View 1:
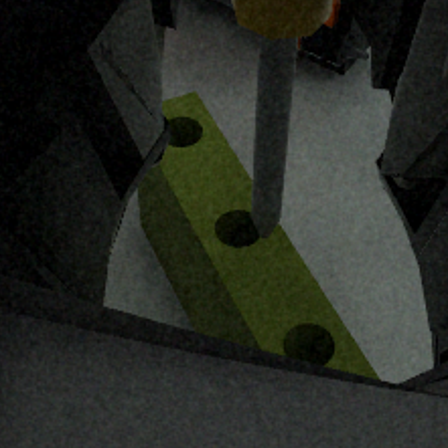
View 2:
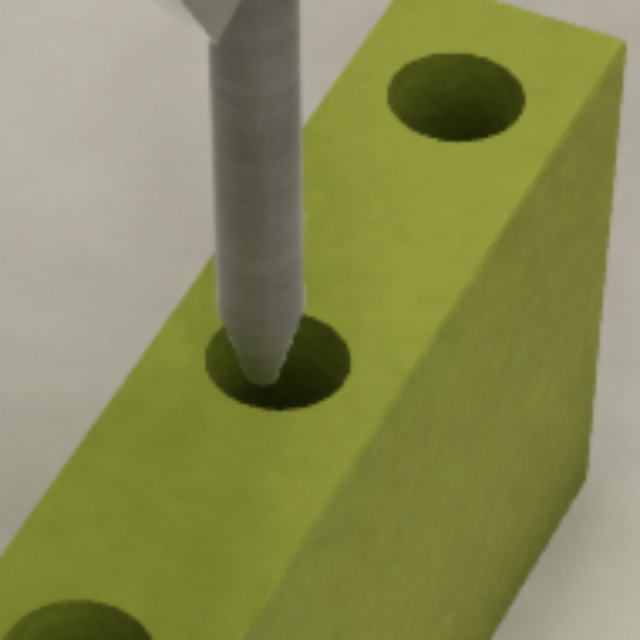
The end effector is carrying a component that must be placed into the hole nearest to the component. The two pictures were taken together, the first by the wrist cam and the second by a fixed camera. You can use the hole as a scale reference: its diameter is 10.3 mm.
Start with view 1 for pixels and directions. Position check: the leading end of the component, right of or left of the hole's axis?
Right
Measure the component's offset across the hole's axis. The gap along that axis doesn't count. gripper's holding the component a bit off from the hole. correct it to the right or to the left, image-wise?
to the left
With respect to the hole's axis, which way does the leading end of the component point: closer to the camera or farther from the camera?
Farther
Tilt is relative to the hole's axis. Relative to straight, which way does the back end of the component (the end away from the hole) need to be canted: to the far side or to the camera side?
Far side
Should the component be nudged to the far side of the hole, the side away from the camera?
Yes
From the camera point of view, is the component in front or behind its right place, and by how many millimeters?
In front, 6 mm
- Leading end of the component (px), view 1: (264,235)
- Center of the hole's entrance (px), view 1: (238,228)
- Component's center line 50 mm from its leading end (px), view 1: (277,57)
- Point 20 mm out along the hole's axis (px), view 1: (240,166)
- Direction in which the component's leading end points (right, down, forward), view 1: [-0.09, 0.62, 0.78]
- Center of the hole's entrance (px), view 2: (278,360)
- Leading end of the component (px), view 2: (262,377)
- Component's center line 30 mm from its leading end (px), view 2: (254,45)
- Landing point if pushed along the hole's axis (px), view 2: (260,437)
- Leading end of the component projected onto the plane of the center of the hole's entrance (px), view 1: (263,251)
